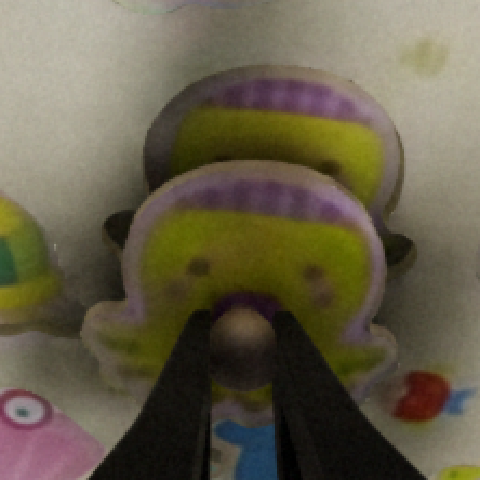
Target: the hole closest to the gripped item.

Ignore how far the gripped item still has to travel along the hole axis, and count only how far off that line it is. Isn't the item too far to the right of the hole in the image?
No
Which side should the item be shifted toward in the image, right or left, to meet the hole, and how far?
Right, 5.8 mm
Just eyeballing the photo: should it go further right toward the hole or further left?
It should go further right.
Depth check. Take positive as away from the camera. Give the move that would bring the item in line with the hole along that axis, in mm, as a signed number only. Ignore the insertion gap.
-13.7
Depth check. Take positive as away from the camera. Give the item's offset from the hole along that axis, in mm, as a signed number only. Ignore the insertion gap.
+13.7
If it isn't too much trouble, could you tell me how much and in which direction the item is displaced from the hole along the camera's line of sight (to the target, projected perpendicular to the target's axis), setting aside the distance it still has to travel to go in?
13.7 mm away from the camera
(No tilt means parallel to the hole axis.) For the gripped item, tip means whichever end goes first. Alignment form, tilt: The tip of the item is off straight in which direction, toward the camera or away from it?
The tip is off straight by 4.3° away from the camera.
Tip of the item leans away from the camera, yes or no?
Yes
